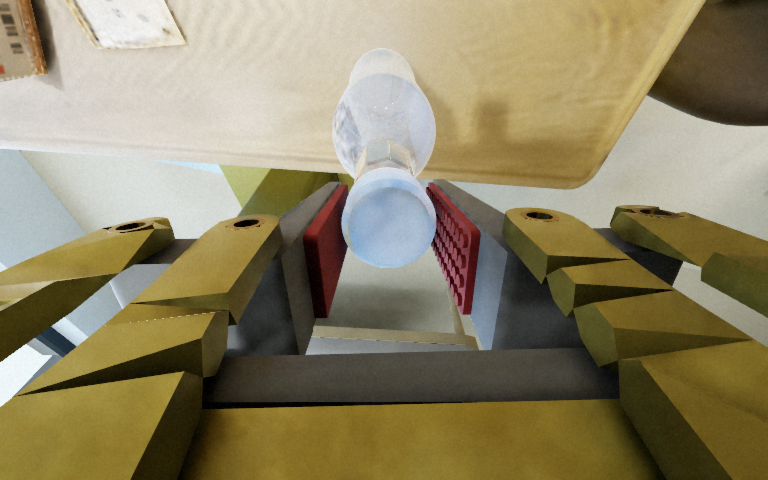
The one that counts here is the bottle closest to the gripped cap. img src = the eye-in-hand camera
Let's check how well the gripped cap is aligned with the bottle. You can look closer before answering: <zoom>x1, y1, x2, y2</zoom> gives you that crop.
<zoom>310, 150, 480, 320</zoom>
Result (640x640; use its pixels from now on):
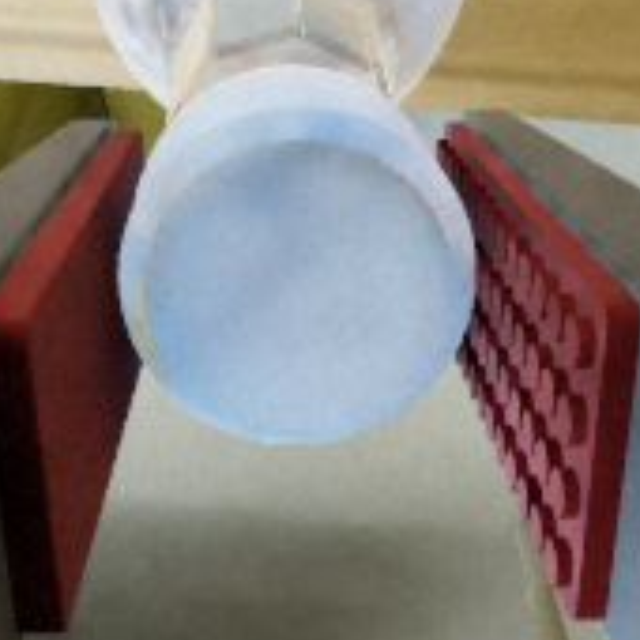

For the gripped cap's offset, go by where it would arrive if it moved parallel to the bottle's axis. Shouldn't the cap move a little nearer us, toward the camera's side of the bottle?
Yes

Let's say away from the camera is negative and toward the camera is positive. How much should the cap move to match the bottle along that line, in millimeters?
+3.3 mm

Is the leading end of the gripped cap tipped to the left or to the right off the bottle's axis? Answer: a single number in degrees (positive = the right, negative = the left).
-2

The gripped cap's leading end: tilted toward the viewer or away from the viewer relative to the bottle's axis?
away

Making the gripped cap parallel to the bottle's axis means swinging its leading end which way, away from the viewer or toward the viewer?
toward

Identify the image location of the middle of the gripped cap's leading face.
[290, 219]

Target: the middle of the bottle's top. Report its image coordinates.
[285, 138]

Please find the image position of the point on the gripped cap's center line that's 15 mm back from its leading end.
[295, 265]

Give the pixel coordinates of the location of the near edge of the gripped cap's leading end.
[285, 64]

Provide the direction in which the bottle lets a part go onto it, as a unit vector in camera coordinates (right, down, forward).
[0.00, -0.64, 0.76]

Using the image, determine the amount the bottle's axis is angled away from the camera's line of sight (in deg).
29

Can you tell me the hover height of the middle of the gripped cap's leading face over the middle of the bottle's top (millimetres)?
11.3

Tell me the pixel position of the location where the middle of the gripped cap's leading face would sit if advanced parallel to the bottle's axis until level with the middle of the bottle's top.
[288, 164]
